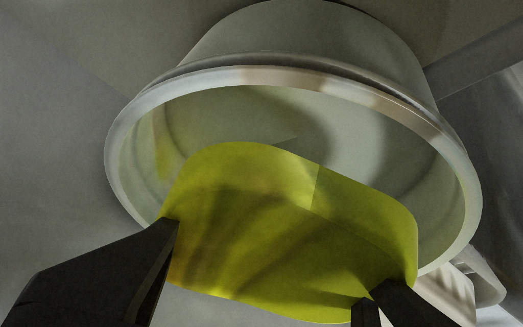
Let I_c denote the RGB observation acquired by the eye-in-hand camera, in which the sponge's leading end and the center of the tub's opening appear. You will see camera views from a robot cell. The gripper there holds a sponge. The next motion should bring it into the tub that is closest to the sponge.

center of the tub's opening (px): [284, 210]
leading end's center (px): [280, 224]
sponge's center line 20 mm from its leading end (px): [271, 275]
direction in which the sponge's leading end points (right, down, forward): [0.17, -0.77, 0.62]
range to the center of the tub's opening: 17.0 cm
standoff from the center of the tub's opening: 2 mm
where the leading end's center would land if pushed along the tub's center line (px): [280, 219]
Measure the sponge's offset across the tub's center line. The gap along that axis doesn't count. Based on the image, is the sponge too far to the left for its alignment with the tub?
Yes
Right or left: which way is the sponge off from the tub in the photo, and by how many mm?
Left, 1 mm
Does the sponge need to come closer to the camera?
Yes.
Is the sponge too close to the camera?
No.
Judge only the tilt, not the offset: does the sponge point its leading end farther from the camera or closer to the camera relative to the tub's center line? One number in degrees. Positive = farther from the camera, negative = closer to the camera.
1
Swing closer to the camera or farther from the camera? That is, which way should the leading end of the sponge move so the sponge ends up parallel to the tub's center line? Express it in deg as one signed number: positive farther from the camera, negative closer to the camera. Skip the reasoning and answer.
-1
